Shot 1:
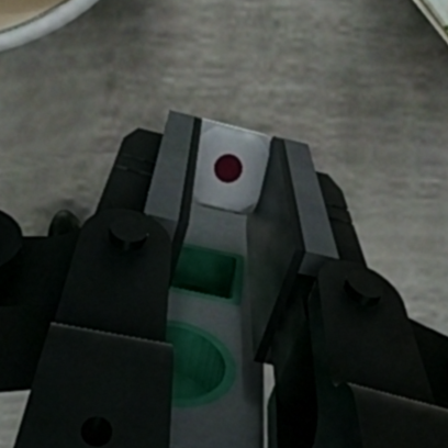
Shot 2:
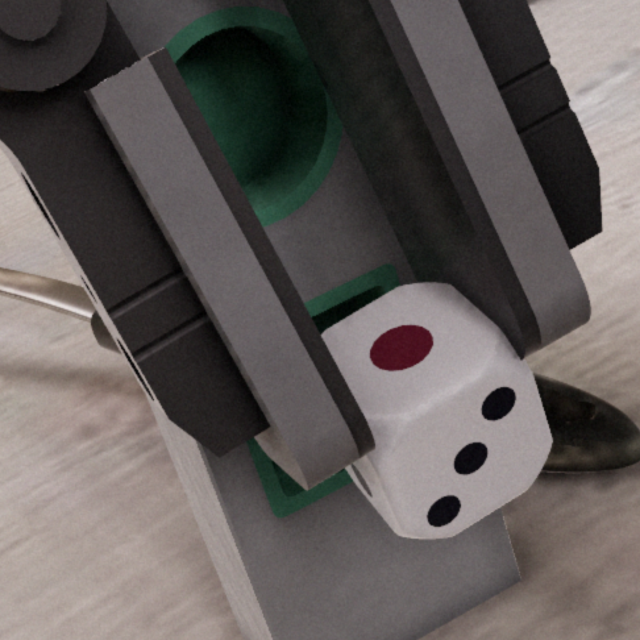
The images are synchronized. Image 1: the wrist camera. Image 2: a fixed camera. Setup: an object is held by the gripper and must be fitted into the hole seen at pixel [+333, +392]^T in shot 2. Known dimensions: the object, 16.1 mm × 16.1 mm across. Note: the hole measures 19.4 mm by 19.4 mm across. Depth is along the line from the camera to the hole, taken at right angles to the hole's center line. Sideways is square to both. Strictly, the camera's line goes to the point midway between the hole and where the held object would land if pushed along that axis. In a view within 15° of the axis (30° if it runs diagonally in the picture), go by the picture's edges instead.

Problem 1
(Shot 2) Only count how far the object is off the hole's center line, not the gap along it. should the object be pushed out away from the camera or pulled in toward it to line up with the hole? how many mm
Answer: pushed out away from the camera, 10.7 mm

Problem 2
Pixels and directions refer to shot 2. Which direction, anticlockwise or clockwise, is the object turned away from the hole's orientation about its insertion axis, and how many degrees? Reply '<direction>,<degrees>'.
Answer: anticlockwise,8

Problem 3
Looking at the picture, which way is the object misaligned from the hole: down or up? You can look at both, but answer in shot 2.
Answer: Up

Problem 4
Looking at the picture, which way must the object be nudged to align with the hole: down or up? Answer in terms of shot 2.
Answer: Down

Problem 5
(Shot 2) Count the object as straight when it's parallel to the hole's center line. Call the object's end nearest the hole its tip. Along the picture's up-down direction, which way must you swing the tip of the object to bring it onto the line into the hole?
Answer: Downward

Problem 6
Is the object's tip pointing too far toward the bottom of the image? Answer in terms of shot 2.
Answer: No

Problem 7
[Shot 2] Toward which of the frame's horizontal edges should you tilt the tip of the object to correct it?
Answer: Toward the bottom edge

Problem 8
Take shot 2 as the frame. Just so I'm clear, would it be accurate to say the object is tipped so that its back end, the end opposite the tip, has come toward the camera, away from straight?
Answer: No

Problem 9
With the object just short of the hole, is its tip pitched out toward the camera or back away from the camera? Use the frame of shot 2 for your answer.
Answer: Out toward the camera

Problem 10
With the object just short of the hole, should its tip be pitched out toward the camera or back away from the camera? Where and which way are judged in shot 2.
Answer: Back away from the camera
